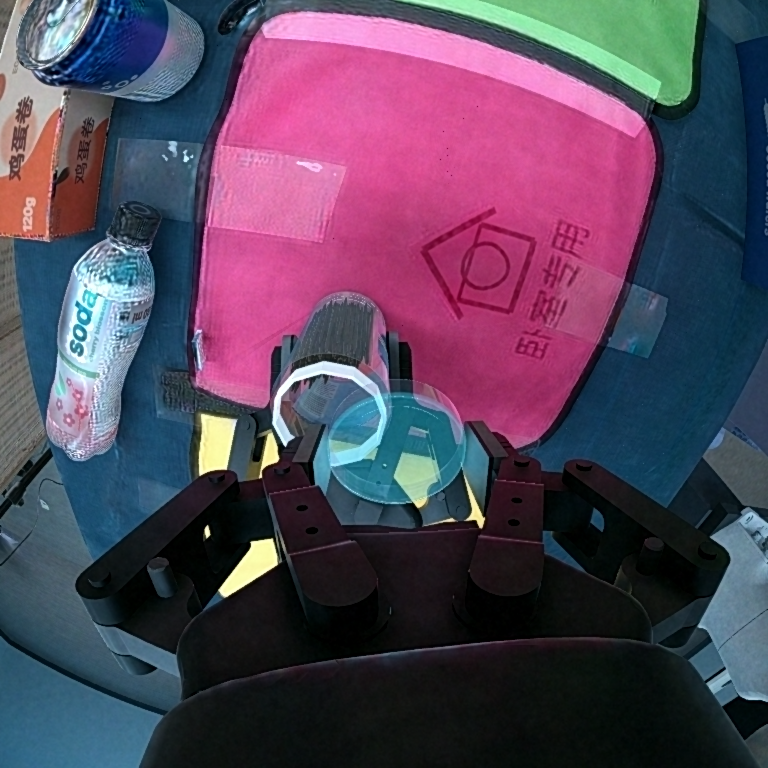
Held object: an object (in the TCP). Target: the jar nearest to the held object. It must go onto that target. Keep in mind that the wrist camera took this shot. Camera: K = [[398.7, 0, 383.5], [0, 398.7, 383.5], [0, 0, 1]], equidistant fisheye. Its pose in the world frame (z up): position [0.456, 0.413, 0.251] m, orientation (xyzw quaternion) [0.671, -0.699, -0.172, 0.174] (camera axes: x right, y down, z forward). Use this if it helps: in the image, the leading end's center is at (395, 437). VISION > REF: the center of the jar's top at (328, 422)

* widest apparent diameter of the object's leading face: 133 px
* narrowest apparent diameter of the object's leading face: 107 px
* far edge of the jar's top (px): (328, 466)
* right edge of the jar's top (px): (385, 426)
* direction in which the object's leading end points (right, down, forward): [-0.02, -0.48, 0.88]
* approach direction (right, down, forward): [-0.01, -0.47, 0.88]
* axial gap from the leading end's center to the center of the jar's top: 5.7 mm
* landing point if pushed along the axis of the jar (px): (395, 429)
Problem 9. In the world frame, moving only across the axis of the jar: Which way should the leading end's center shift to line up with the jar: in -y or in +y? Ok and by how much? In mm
+y, 27.9 mm
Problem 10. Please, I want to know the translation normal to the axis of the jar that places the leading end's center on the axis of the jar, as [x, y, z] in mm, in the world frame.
[4.7, 27.9, 0.0]
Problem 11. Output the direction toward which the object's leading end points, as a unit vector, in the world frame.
[0.01, 0.00, -1.00]
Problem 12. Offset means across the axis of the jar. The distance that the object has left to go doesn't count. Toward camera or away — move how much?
1.4 mm toward the camera.
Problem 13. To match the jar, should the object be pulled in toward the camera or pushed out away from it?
Pulled in
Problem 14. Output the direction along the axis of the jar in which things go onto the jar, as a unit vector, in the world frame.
[0.00, 0.00, -1.00]
